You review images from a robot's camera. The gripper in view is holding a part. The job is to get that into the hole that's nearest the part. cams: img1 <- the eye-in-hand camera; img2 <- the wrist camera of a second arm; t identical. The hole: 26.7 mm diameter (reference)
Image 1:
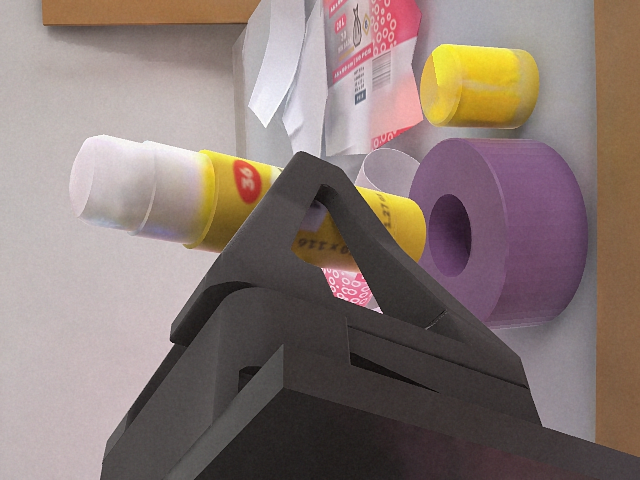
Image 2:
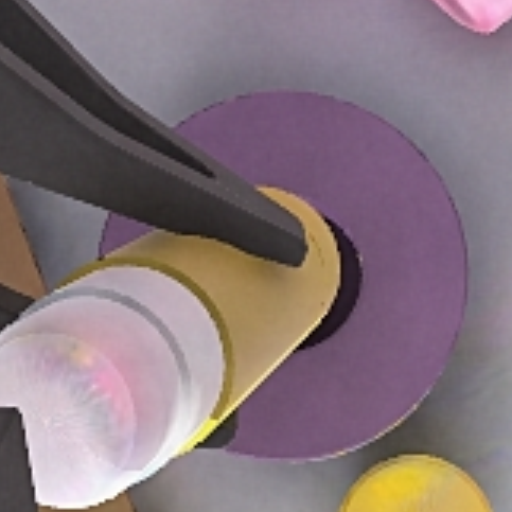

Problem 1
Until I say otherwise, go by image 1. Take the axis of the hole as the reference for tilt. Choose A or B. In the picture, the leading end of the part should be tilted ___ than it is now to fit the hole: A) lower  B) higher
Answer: B
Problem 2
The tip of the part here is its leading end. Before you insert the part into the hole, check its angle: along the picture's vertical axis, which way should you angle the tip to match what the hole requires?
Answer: Up
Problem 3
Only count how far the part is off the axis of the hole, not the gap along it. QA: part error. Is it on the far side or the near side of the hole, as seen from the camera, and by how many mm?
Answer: Near side, 2 mm
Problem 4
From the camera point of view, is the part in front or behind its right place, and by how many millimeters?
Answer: In front, 2 mm
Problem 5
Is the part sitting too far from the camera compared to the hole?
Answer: No
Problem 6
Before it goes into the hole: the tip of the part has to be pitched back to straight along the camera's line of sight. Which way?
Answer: Toward the lens
